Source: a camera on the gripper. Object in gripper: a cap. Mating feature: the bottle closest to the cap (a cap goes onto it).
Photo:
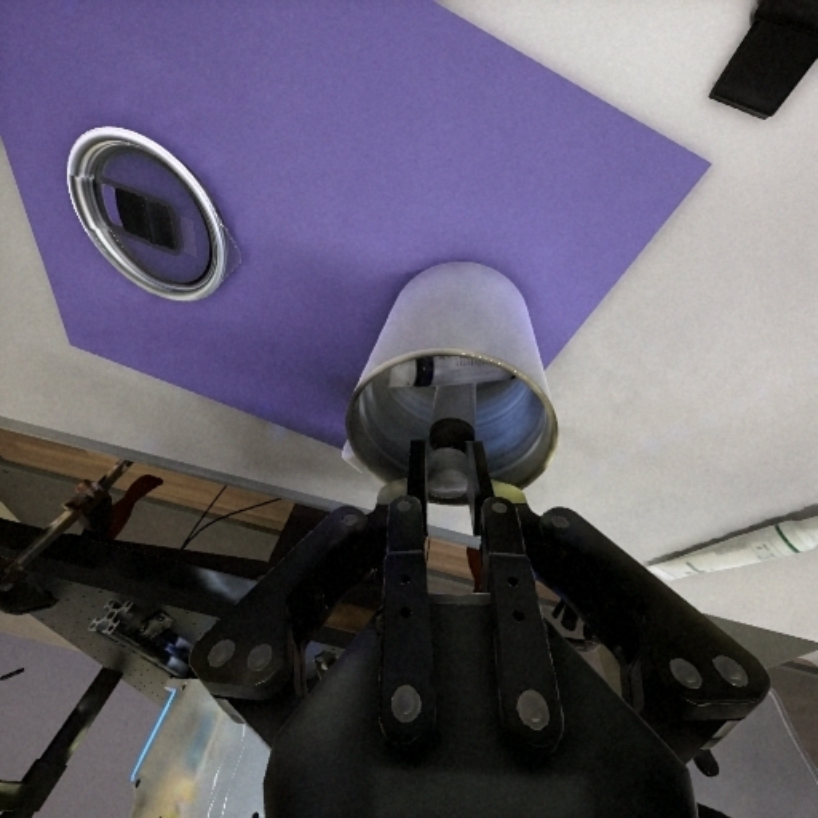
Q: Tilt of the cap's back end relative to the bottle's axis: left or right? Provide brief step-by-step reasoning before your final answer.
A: Leading end at (446,462)
10 mm back along its center line: (447,479)
If it were straight, that would be at (445,478)
The difference has a component of 2.3 px right
At about 2.18 px/mm, that's 2.3 / 2.18 = 1.1 mm
Its back end leans asin(1.1 / 10) = 6° that way, so its leading end points left
Answer: right

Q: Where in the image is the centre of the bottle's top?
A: (450,454)

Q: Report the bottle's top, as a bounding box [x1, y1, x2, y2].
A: [434, 443, 466, 465]

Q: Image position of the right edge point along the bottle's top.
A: (466,456)

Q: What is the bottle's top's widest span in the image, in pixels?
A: 33

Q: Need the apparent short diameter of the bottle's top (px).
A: 23

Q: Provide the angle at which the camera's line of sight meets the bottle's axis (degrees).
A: 46

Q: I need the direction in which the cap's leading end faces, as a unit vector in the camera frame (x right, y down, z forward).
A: [0.04, -0.64, 0.77]

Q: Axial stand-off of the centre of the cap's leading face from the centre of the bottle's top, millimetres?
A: 4.8 mm
